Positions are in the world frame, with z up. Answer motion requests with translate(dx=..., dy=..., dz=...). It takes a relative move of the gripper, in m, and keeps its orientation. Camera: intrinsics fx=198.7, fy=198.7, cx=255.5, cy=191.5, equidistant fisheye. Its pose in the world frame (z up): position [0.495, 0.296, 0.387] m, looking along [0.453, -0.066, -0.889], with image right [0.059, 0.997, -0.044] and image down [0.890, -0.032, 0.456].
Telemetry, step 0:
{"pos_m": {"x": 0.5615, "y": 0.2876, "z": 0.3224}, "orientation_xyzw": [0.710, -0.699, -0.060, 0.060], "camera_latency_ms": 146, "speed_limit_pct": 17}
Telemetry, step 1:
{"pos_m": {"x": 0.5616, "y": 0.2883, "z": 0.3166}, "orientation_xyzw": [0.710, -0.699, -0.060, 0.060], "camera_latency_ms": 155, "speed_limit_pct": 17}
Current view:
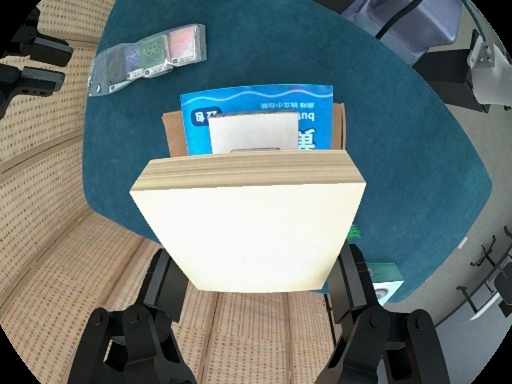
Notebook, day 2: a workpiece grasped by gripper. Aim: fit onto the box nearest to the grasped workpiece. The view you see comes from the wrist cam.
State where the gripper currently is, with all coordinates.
{"x": 0.5616, "y": 0.2883, "z": 0.3166}

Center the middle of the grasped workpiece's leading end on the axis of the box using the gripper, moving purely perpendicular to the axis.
translate(dx=0.0129, dy=-0.0020, dz=0.0000)

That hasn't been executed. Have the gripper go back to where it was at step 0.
translate(dx=-0.0001, dy=-0.0007, dz=0.0058)
